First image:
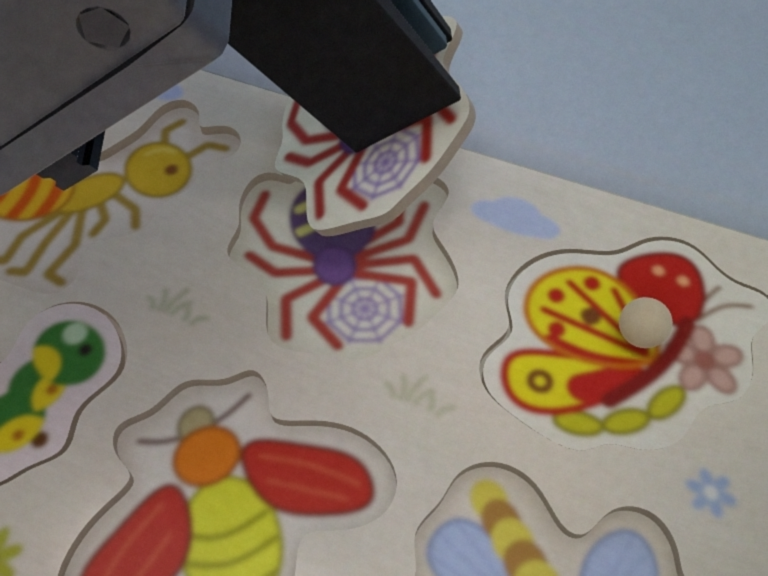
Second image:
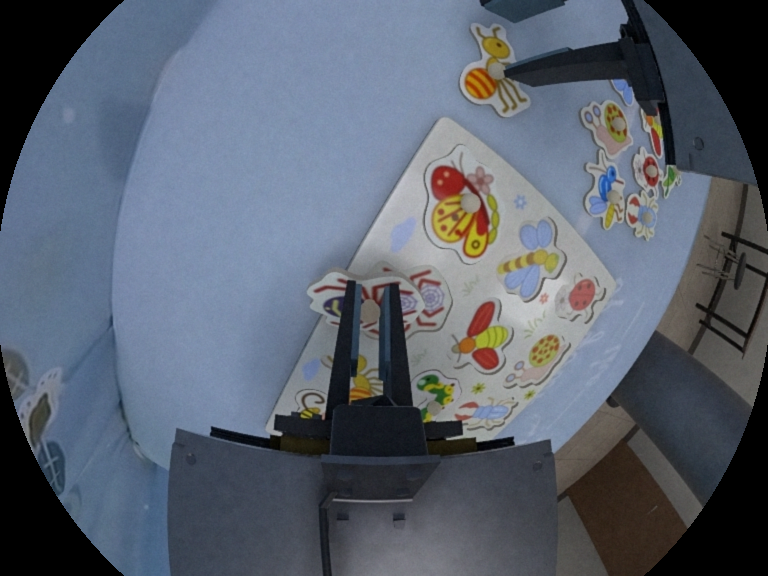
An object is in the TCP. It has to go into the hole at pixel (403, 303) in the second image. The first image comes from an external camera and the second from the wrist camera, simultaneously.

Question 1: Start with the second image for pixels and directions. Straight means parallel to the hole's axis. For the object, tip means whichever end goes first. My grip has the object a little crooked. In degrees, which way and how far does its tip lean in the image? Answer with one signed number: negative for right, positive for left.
-9°

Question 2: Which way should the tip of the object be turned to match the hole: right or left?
Left

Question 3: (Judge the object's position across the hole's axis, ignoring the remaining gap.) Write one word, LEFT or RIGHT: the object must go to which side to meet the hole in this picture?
RIGHT

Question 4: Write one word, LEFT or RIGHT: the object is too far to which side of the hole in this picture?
LEFT

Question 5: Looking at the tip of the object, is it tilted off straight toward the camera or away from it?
Toward

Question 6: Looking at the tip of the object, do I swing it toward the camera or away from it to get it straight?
Away

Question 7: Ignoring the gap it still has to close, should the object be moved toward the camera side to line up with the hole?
No
